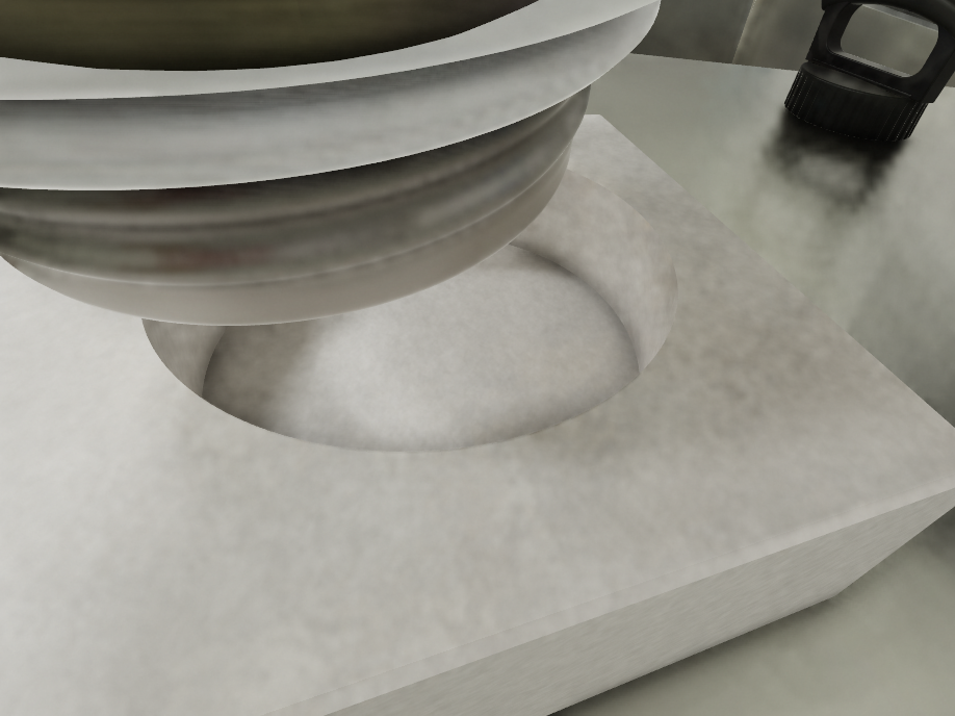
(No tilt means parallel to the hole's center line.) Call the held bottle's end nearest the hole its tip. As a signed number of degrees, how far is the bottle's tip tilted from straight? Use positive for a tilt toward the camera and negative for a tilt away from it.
-9.7°
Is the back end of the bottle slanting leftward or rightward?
It slants leftward.
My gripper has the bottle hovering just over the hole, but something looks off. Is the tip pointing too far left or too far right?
Too far right.
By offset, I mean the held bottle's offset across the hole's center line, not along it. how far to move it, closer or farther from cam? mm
farther, 9.3 mm
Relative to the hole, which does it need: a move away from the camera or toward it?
away
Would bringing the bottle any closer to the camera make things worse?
Yes
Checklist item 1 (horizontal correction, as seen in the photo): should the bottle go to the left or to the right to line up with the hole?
Right
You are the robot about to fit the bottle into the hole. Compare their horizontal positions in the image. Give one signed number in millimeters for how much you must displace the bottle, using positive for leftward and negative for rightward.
-13.8 mm
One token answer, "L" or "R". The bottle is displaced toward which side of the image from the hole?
L
